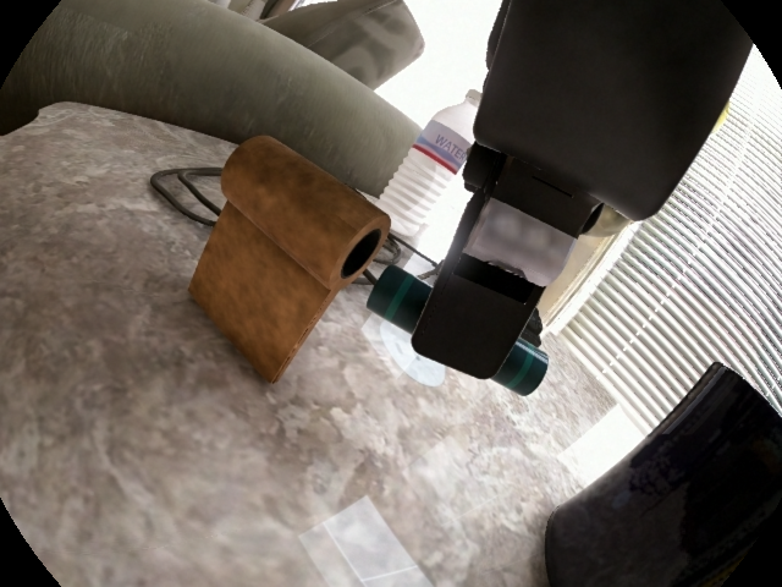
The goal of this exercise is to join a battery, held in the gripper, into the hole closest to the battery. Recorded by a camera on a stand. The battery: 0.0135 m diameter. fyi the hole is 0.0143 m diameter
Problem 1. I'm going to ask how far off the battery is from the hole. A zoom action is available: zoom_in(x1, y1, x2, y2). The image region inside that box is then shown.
zoom_in(320, 200, 580, 460)
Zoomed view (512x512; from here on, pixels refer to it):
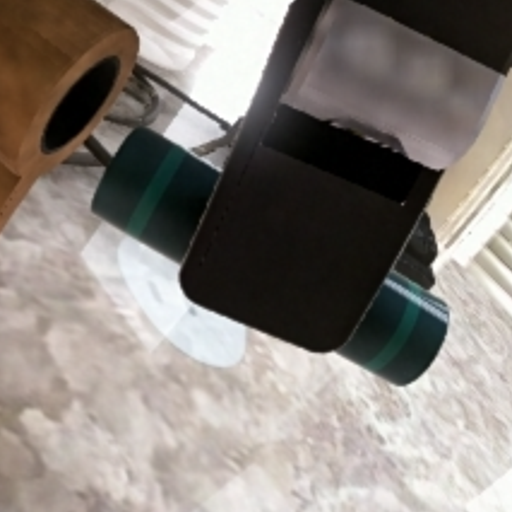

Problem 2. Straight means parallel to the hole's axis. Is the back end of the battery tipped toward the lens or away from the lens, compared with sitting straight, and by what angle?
Away from the lens, 4°

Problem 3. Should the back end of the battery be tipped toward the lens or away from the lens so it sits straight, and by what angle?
Toward the lens, 4°

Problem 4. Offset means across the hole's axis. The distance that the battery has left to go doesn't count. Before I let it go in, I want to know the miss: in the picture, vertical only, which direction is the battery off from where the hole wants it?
Down

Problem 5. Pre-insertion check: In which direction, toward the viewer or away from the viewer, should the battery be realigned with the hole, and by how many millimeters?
Toward the viewer, 1.8 mm
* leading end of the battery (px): (112, 166)
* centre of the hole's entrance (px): (81, 106)
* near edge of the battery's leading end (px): (106, 162)
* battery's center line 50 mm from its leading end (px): (424, 346)
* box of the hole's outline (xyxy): [44, 61, 116, 149]
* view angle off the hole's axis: 72°
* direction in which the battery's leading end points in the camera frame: [-0.86, -0.50, 0.08]
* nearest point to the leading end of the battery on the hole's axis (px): (127, 142)
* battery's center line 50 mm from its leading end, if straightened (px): (402, 399)
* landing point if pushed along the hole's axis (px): (67, 130)
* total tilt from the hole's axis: 10°
